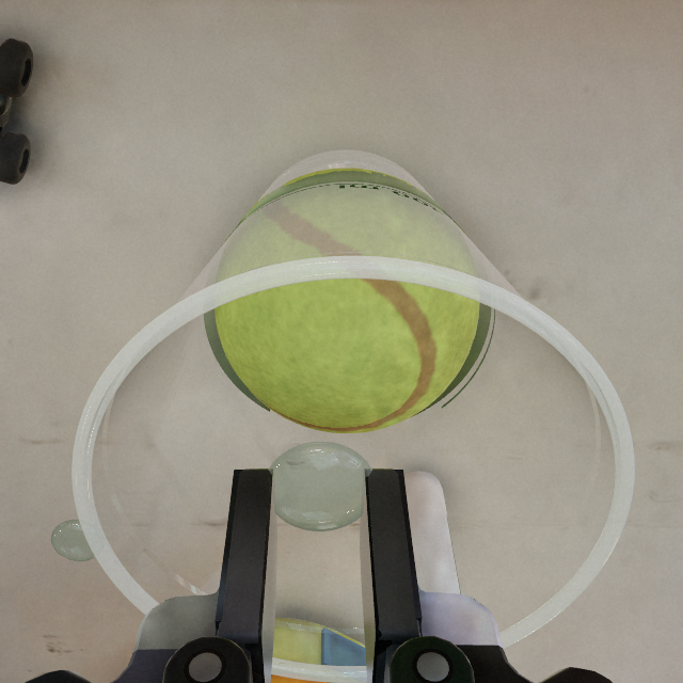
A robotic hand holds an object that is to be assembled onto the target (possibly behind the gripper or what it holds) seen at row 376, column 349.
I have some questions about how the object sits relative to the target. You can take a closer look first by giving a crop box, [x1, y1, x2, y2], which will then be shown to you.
[210, 290, 470, 550]
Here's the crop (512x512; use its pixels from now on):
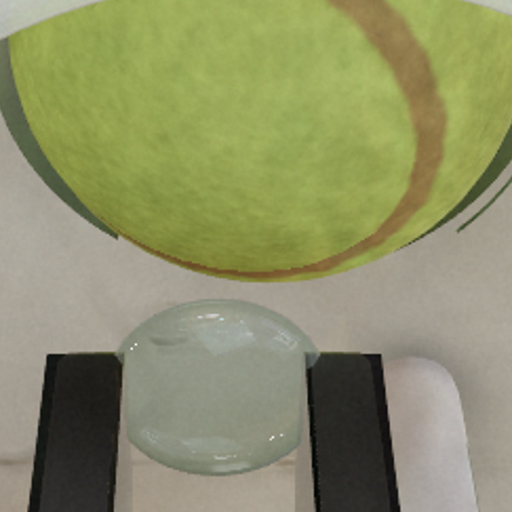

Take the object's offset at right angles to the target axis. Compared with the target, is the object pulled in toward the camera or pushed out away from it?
Pushed out
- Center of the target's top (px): (274, 170)

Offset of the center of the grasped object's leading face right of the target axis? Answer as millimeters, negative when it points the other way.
-6

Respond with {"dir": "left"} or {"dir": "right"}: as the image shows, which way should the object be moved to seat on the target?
{"dir": "right"}
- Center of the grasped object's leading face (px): (217, 366)

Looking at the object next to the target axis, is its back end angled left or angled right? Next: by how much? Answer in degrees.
Right, 1°

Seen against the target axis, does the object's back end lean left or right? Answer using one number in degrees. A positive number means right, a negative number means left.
1
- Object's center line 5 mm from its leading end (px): (217, 404)
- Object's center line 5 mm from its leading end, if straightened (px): (216, 403)
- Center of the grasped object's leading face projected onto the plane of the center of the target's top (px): (219, 210)
